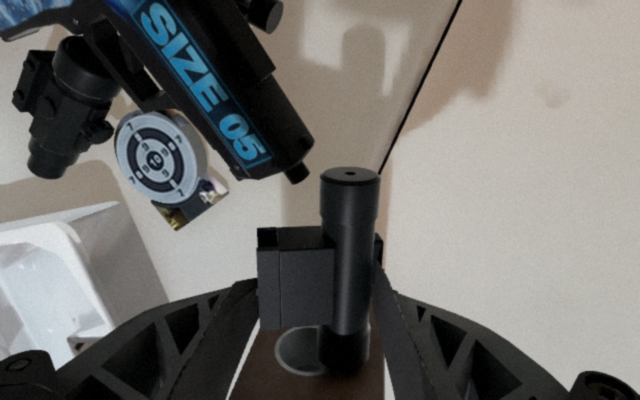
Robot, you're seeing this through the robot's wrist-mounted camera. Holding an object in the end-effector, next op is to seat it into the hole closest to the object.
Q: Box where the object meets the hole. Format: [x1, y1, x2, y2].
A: [230, 150, 480, 400]
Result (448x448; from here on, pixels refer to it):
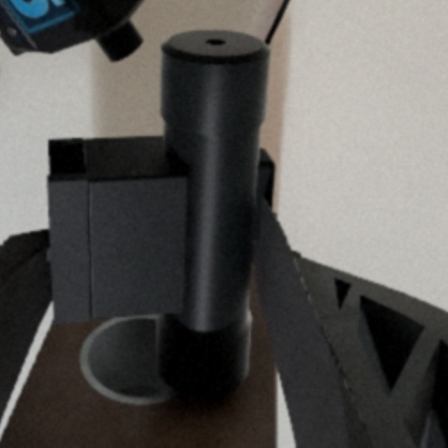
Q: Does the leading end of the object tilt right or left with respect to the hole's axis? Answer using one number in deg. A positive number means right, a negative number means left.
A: 0
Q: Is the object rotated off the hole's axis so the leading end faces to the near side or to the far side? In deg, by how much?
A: 2° to the near side
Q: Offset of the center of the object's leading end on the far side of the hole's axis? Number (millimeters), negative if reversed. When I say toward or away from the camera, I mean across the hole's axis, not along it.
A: -4
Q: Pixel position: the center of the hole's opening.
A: (142, 355)
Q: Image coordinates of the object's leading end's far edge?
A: (201, 336)
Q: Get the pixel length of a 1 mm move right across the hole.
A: 5.1
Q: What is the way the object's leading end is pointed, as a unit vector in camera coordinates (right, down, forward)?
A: [-0.01, 0.94, 0.34]
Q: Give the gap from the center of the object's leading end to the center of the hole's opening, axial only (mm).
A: 1
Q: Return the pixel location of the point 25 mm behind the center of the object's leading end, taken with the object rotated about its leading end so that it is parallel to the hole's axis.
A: (207, 256)
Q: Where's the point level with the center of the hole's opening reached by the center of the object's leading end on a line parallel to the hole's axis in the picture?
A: (201, 373)
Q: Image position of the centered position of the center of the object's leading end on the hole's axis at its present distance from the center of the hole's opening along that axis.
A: (142, 349)
